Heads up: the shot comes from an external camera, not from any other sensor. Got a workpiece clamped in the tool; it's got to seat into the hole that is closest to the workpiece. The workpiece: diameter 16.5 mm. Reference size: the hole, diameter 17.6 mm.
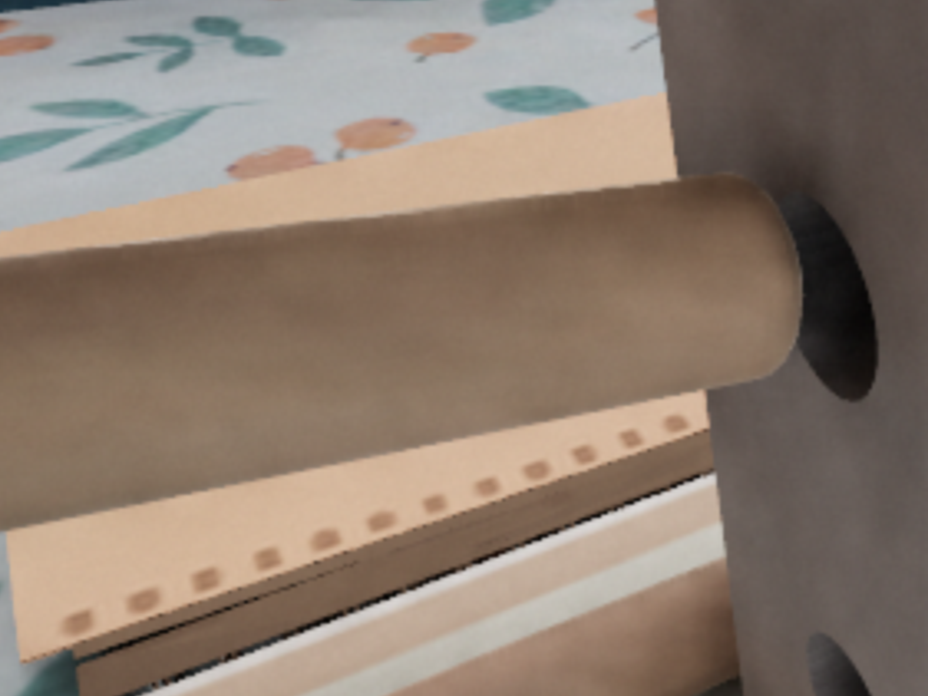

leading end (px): (787, 269)
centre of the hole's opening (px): (821, 298)
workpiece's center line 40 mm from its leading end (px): (218, 359)
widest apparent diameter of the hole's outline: 218 px
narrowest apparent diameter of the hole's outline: 86 px
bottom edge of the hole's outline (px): (854, 402)
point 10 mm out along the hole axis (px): (707, 334)
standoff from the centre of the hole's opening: 1.7 mm
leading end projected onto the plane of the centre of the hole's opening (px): (806, 263)
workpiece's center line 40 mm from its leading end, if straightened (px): (238, 431)

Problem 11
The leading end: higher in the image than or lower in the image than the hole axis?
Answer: higher

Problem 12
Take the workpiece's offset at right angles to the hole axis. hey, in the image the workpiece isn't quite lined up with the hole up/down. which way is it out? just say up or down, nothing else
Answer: up

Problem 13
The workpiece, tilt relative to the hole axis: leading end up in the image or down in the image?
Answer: down

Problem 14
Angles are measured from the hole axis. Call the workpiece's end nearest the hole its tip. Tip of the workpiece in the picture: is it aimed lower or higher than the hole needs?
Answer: lower

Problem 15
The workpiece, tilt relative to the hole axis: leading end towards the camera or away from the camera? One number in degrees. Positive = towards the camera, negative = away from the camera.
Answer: 1
